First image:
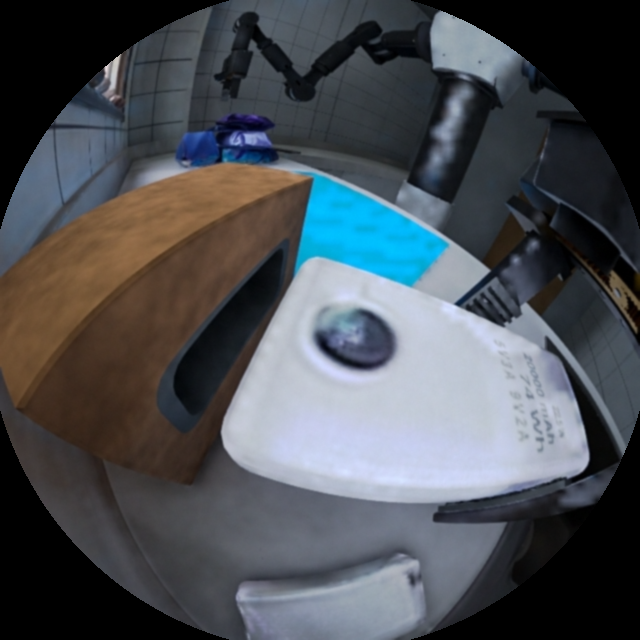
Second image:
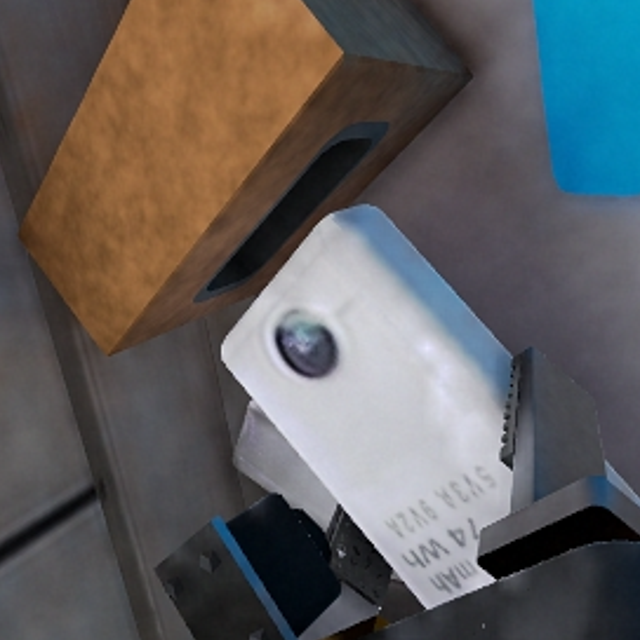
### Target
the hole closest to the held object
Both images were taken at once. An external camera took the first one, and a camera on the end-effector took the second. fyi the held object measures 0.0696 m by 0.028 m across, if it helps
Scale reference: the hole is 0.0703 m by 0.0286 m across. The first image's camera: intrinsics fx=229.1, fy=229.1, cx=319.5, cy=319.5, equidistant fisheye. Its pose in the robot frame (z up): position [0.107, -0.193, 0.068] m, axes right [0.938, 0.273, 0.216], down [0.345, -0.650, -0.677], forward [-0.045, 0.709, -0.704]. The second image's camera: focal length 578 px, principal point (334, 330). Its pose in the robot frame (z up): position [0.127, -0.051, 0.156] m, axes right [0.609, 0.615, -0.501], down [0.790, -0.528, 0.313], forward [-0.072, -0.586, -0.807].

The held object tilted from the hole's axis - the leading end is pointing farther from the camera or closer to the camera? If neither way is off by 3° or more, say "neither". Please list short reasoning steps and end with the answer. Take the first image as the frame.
Leading end at (267, 341)
50 mm back along its center line: (424, 388)
If it were straight, that would be at (424, 396)
The difference has a component of 2.6 px farther from the camera
At about 1.45 px/mm, that's 2.6 / 1.45 = 1.8 mm
Its rear end leans asin(1.8 / 50) = 2° that way, so its leading end points closer to the camera
So: neither
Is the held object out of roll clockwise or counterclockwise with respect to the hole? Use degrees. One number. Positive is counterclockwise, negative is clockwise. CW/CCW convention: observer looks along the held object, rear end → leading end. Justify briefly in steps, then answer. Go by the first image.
Across its leading end, its midline runs from (221, 444) to (298, 279)
Matched to the hole, that would run from (221, 443) to (298, 281)
So it's rolled about 1° counterclockwise
So: 1
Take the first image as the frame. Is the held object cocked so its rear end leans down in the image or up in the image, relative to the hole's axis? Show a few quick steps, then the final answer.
Leading end at (267, 341)
50 mm back along its center line: (424, 388)
If it were straight, that would be at (424, 396)
The difference has a component of 8.2 px up in the image
At about 3.22 px/mm, that's 8.2 / 3.22 = 2.5 mm
Its rear end leans asin(2.5 / 50) = 3° that way, so its leading end points down in the image
So: Up
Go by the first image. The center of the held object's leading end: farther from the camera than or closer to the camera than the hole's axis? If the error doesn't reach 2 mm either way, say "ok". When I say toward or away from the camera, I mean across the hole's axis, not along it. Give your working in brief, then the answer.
The first image: leading end at (267, 341), hole at (241, 320)
The second image: leading end at (284, 276), hole at (285, 220)
Let g be the gap along the axis, d the offset away from the first image's camera, and s the offset downward in the first image
s ≈ 3.1 mm
In the first image it looks 9.3 mm out along the axis: 0.93 g + 0.36 d - 0.01 s = 9.3
In the second image it looks -10.7 mm across the axis (right is positive): 0.94 d - 0.34 s = -10.7
Solving: g = 14.0 mm, d = -10.3 mm
So: Closer
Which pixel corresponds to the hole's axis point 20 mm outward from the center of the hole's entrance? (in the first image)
(294, 341)
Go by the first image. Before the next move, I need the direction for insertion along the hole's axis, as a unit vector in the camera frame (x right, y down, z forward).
[-0.94, -0.35, 0.04]
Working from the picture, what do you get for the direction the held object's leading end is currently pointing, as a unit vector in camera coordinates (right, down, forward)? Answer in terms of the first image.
[-0.95, -0.30, 0.00]
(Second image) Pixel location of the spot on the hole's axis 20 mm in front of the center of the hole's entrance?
(324, 270)
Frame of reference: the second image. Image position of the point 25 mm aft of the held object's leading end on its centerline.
(337, 337)
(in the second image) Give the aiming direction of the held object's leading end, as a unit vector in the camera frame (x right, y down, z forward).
[-0.65, -0.76, 0.11]
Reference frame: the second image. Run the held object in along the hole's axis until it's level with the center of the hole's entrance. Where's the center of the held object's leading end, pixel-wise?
(257, 241)
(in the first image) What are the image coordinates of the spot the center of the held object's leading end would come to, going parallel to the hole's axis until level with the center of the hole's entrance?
(227, 324)
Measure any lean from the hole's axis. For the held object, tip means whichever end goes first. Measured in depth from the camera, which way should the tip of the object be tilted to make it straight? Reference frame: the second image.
Toward the camera
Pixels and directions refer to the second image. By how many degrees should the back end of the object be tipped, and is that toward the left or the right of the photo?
3°, toward the left.
